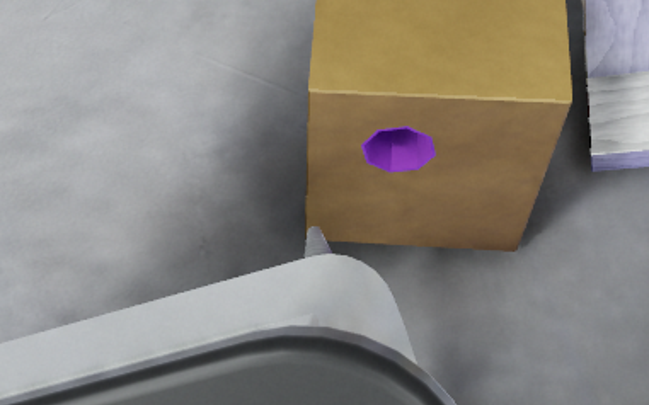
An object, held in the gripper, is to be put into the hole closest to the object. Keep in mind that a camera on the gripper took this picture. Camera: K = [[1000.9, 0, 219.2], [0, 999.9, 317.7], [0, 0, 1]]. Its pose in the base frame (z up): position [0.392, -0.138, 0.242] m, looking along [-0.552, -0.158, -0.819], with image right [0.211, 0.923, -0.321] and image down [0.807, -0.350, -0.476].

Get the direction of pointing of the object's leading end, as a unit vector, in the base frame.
[-0.99, 0.13, 0.01]
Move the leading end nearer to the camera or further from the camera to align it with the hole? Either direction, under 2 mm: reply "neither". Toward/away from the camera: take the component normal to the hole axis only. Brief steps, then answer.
Leading end at [313, 228], hole at [398, 150]
Gap along the axis ≈ 27.4 mm
Pushed straight in, it lands at [321, 132]
Its miss has a component of 14.9 px nearer to the camera
Scale that way ≈ 2.64 px/mm
Offset = 14.9 / 2.64 = 5.6 mm
Answer: Further
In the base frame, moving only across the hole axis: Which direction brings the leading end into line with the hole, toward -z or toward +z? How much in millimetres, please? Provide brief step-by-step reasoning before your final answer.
Move to the right ≈ 18.5 mm, along [0.32, 0.92, -0.24]
Move further from the camera ≈ 5.6 mm, along [-0.08, -0.22, -0.97]
z: 18.5 × -0.24 + 5.6 × -0.97 = -9.9 mm
Answer: -z, 9.9 mm
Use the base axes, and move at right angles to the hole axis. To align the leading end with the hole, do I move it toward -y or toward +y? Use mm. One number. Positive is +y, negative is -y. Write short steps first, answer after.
Move to the right ≈ 18.5 mm, along [0.32, 0.92, -0.24]
Move further from the camera ≈ 5.6 mm, along [-0.08, -0.22, -0.97]
y: 18.5 × 0.92 + 5.6 × -0.22 = 15.8 mm
Answer: 15.8
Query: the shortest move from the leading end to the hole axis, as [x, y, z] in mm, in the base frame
[5.6, 15.7, -9.9]
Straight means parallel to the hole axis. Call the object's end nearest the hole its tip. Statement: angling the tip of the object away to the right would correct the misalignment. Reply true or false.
true
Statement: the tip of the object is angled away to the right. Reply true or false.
false
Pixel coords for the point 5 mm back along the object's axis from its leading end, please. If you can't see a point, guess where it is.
[316, 246]
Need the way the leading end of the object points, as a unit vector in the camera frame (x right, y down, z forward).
[-0.09, -0.85, 0.52]
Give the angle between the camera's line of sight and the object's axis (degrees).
54°
